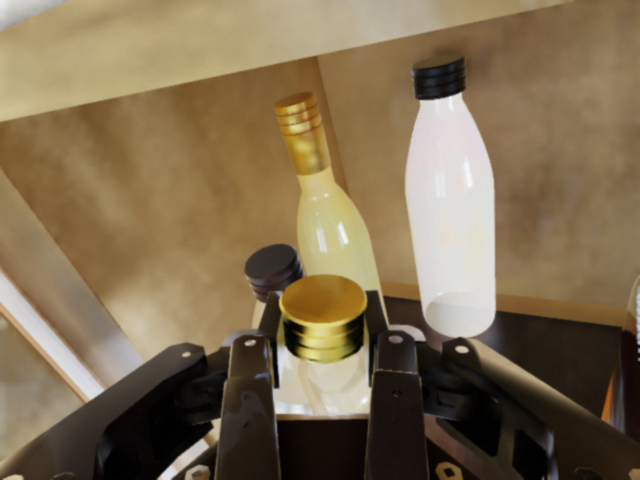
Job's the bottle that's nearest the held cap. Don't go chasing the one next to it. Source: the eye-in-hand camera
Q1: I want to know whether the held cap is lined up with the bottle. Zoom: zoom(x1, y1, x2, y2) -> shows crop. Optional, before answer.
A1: zoom(230, 260, 410, 440)
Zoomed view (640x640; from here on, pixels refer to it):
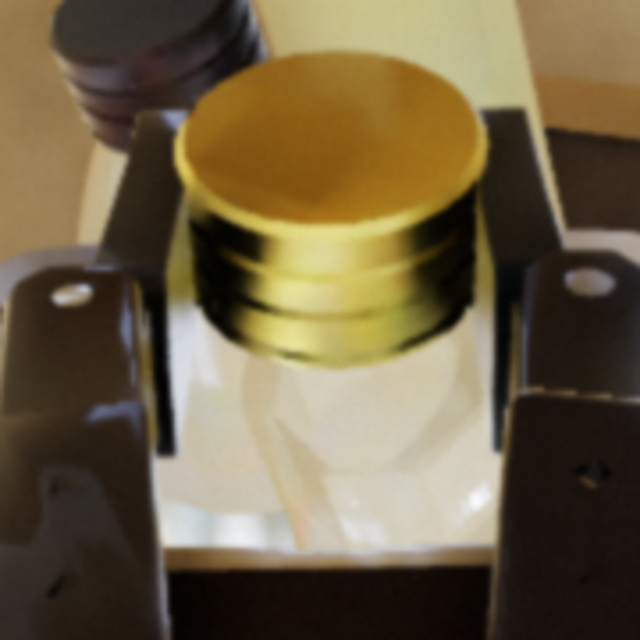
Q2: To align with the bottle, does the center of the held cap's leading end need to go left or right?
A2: Right
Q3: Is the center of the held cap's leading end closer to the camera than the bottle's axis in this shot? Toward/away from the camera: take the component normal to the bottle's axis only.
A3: No
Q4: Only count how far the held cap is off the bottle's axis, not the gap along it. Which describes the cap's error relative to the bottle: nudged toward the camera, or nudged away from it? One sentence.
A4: It's nudged away from the camera.
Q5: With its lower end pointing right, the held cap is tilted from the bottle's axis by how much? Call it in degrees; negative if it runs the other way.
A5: -13
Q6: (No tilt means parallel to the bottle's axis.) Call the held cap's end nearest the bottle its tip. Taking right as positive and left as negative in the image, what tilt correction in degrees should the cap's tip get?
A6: 13°
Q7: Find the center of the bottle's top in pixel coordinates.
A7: [378, 362]
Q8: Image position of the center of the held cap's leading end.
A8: [336, 260]
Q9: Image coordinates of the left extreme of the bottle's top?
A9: [242, 412]
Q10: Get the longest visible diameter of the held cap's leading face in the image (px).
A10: 297 px
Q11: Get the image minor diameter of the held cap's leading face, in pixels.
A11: 201 px
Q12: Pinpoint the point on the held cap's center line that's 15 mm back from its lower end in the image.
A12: [331, 155]
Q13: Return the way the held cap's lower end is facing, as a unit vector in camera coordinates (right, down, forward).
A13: [0.04, 0.89, 0.46]
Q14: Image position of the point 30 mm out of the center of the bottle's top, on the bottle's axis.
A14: [312, 169]
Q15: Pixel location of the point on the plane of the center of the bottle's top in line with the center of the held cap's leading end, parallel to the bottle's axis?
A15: [350, 302]
